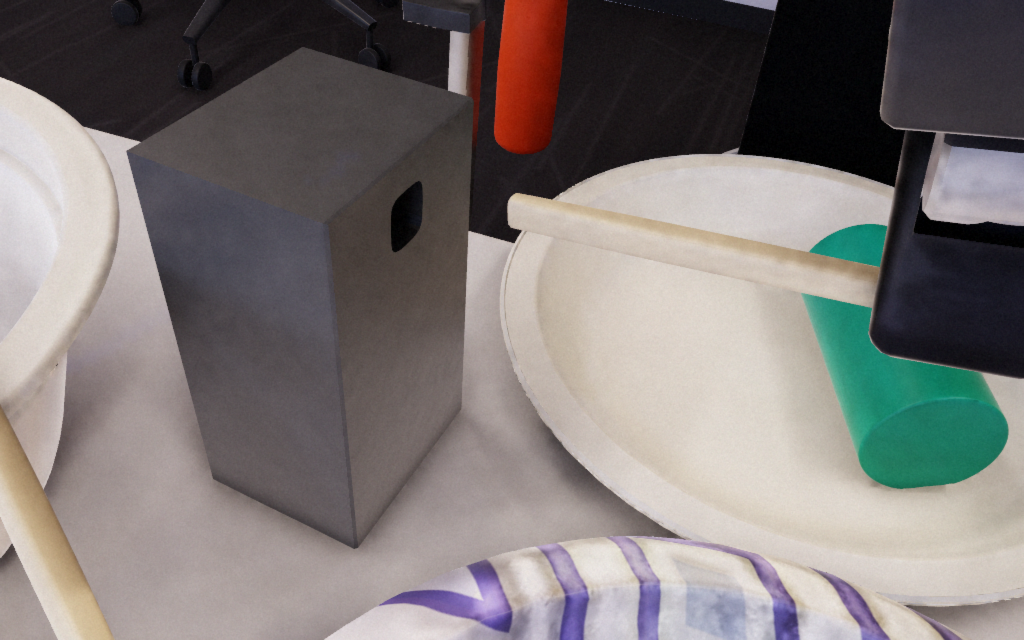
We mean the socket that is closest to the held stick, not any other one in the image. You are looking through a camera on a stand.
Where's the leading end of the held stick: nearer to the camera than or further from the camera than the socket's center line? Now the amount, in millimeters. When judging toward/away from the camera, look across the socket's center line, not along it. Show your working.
Leading end at (511, 209), socket at (407, 216)
Gap along the axis ≈ 16.3 mm
Pushed straight in, it lands at (421, 179)
Its miss has a component of 1.4 px further from the camera
Scale that way ≈ 2.7 px/mm
Offset = 1.4 / 2.7 = 0.5 mm
Final answer: further, 0.5 mm

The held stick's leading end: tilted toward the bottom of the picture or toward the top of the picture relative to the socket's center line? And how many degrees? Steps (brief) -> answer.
Leading end at (511, 209)
30 mm back along its center line: (700, 250)
If it were straight, that would be at (694, 271)
The difference has a component of 21.6 px toward the top of the picture
At about 6.93 px/mm, that's 21.6 / 6.93 = 3.1 mm
Its back end leans asin(3.1 / 30) = 6° that way, so its leading end points toward the bottom of the picture
Final answer: down, 6°

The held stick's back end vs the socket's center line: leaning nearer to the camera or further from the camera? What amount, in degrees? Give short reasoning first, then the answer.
If it were straight, the held stick would be seen about 71° from end-on
It's seen about 69° from end-on
Its back end leans 71 - 69 = 2° nearer to the camera, so its leading end points further from the camera
Final answer: nearer, 2°

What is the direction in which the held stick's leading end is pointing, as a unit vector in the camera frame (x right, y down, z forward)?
[-0.91, -0.24, 0.33]

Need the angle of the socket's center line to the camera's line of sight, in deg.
64°

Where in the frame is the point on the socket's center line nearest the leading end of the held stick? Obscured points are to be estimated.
(496, 248)
